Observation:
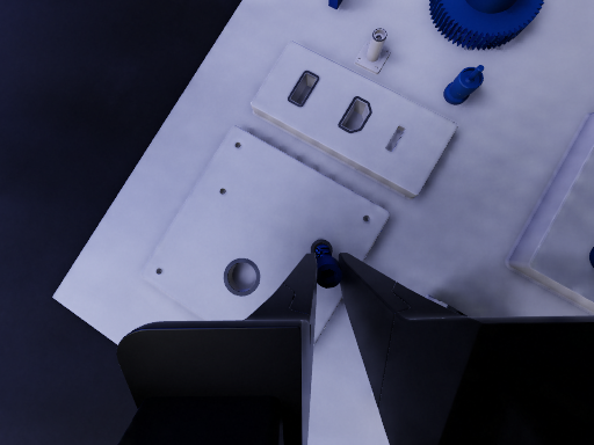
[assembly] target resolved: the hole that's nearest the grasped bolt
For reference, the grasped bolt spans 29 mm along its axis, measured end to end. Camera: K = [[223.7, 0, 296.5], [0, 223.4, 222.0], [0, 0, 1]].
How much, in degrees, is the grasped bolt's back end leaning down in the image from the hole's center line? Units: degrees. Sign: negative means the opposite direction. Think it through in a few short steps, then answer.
Leading end at (322, 250)
20 mm back along its center line: (326, 267)
If it were straight, that would be at (324, 251)
The difference has a component of 15.5 px down in the image
At about 2.11 px/mm, that's 15.5 / 2.11 = 7.3 mm
Its back end leans asin(7.3 / 20) = 21° that way, so its leading end points up in the image
So: 21
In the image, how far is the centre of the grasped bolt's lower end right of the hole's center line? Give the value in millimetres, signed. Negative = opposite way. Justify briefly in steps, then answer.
Leading end at (322, 250), hole at (321, 250)
Gap along the axis ≈ 2.9 mm
Pushed straight in, it lands at (322, 250)
Its miss has a component of 0.9 px right
Scale that way ≈ 1.74 px/mm
Offset = 0.9 / 1.74 = 0.5 mm
So: 0.5
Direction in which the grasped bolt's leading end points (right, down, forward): [0.01, -0.29, 0.96]
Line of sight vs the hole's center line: 3°
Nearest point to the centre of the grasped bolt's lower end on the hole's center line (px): (321, 250)
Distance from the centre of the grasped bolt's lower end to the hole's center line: 0.5 mm
